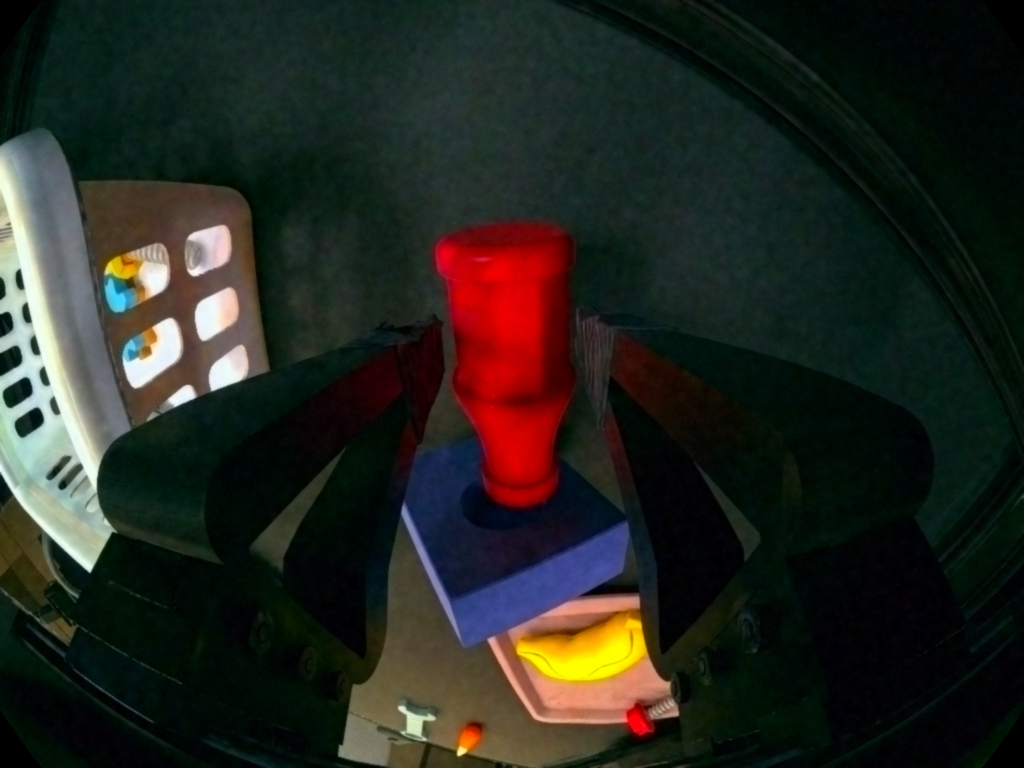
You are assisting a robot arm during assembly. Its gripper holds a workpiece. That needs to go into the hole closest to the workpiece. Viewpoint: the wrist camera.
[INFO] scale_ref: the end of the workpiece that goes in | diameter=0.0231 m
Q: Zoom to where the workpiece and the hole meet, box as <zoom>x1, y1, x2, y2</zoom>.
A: <zoom>340, 130, 800, 590</zoom>
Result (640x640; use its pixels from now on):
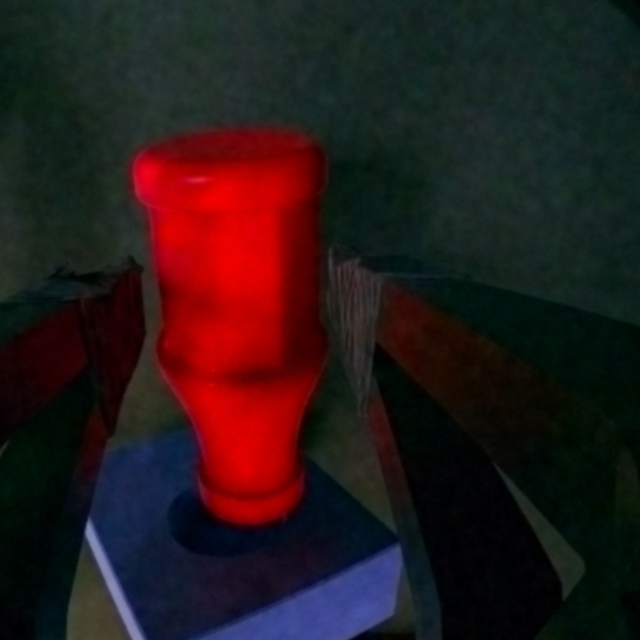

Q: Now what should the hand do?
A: Tilt the workpiece's back end 5° away from the camera, pivoting on its leading end. Move the workpiece 6.4 mm left. Then slide it straight in.

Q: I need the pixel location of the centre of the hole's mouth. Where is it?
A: (226, 513)

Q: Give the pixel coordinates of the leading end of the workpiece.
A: (252, 489)

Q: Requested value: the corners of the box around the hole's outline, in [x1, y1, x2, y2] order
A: [166, 477, 286, 556]

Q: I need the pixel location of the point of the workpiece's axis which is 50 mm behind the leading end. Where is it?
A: (238, 284)

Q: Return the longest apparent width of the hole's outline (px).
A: 121 px

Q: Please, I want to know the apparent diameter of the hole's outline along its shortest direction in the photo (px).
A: 78 px

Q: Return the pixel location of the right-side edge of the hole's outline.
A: (286, 508)

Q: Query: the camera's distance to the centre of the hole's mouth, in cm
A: 13.7 cm

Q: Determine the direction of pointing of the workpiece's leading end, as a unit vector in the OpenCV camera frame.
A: [0.06, 0.86, 0.51]

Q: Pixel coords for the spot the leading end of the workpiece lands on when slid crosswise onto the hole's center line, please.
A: (223, 491)

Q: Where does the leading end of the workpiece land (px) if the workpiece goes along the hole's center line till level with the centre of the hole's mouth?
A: (253, 512)
